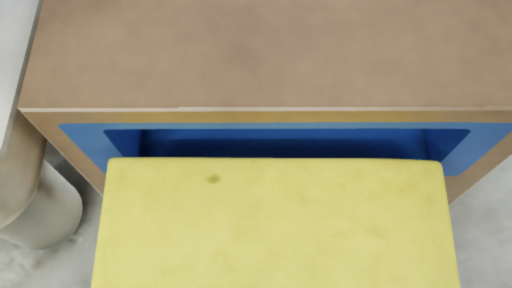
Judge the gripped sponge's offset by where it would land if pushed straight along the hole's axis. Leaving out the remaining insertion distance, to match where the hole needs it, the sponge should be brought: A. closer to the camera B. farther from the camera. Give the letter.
A

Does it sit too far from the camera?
Yes.

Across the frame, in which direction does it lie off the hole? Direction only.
left

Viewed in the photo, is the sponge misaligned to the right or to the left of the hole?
Left

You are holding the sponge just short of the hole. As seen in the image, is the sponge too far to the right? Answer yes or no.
No
